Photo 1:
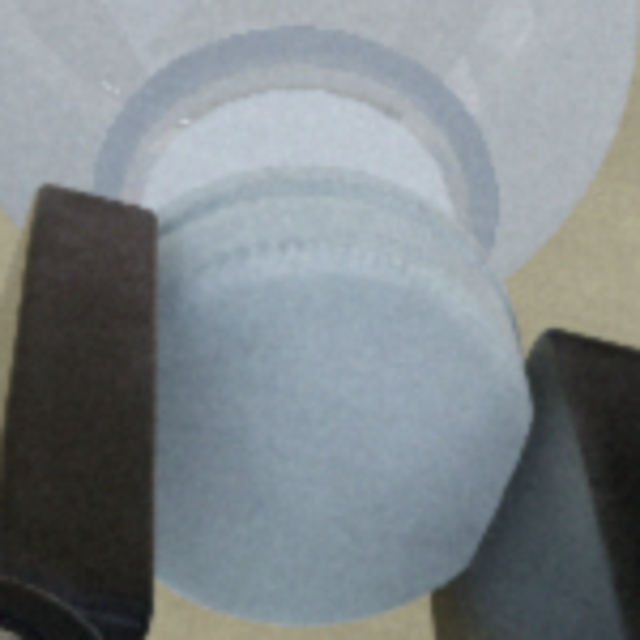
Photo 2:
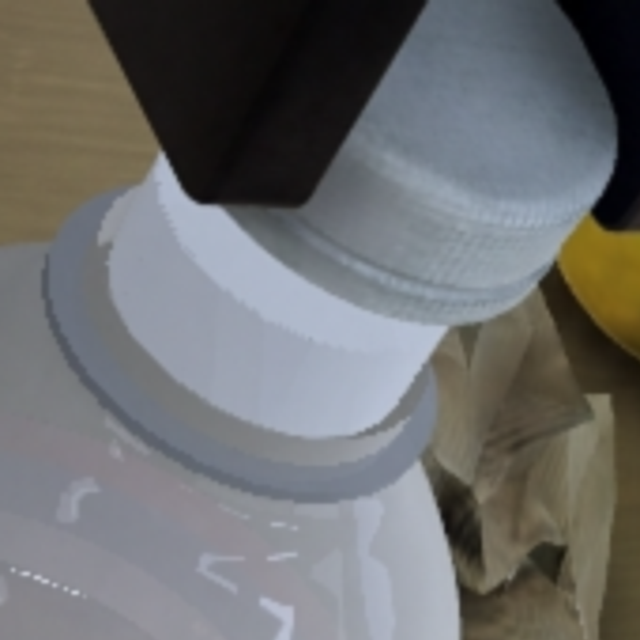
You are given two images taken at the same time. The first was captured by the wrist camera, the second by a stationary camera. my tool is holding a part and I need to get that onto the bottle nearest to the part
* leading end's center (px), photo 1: (297, 361)
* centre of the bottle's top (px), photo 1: (298, 299)
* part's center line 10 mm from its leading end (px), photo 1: (308, 442)
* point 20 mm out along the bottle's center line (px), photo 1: (308, 483)
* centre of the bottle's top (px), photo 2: (314, 230)
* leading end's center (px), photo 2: (364, 154)
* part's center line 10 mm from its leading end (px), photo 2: (436, 57)
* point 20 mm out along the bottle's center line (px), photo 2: (443, 15)
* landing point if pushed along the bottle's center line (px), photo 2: (318, 231)
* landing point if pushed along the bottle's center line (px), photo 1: (294, 297)

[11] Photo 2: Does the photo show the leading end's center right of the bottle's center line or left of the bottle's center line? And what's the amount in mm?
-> right, 0.3 mm

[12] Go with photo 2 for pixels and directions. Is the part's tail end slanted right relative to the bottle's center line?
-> yes

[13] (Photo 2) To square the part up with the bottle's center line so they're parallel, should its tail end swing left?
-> yes

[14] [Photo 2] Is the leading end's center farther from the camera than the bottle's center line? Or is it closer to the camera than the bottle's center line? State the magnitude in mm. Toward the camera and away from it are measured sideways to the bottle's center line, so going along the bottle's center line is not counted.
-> farther, 0.2 mm

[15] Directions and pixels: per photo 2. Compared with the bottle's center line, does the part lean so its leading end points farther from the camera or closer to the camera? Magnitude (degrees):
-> farther, 4°

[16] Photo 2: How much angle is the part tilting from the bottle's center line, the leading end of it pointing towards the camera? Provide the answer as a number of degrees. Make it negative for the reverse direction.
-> -4

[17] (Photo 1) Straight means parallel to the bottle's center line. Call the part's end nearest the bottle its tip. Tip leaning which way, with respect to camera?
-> Away from the camera.

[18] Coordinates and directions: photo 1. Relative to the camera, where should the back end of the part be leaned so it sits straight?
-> Away from the camera
